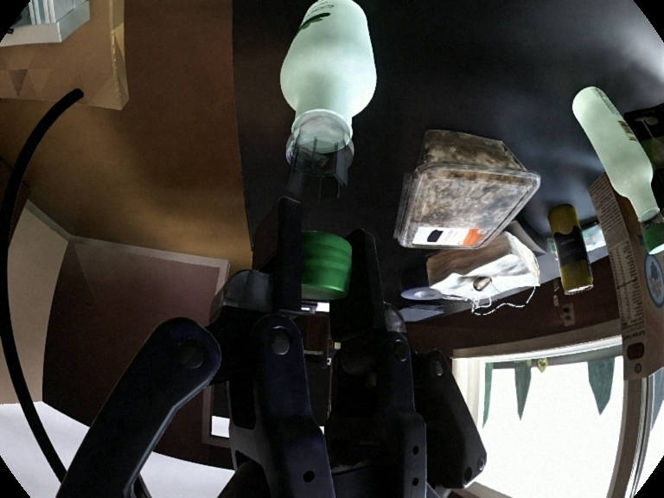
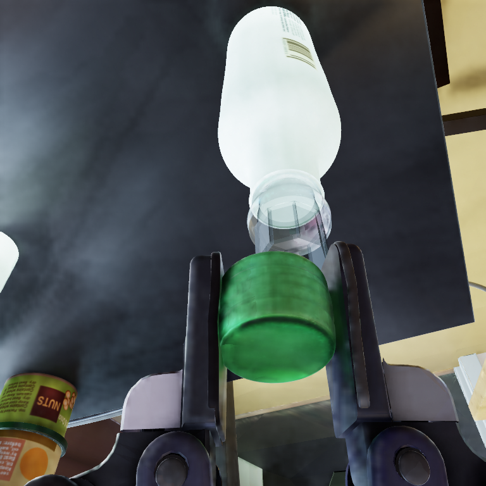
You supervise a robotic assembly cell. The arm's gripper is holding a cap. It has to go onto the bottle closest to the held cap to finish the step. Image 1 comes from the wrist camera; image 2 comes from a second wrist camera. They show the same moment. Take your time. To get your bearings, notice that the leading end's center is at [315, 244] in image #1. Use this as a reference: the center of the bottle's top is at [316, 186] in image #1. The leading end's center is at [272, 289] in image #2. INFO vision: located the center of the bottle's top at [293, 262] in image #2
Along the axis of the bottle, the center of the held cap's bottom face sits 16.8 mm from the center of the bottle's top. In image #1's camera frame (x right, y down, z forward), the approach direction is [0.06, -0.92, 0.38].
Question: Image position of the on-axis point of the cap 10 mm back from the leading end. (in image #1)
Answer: [312, 272]

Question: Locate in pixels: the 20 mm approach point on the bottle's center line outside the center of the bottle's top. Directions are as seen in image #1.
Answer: [310, 239]

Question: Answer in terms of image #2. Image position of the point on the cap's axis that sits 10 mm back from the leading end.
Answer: [274, 323]

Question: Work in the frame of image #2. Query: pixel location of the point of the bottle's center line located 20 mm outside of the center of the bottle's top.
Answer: [301, 321]

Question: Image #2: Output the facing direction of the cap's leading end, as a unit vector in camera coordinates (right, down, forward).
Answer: [0.00, -0.66, 0.75]

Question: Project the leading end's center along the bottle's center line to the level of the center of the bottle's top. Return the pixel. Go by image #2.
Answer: [268, 239]

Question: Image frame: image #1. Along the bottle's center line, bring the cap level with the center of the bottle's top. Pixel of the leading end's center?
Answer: [319, 204]

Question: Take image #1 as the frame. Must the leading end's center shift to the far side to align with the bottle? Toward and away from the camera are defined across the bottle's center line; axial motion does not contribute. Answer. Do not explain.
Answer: No

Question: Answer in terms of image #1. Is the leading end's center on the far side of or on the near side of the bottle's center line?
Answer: Far side

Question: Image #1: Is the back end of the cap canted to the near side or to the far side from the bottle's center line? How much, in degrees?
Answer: 2° to the far side

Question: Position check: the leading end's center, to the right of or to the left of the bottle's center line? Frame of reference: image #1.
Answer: Right

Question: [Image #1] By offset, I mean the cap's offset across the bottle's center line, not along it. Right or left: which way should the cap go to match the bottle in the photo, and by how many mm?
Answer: Left, 2 mm

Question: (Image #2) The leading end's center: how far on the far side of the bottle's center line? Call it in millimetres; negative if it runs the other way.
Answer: -9
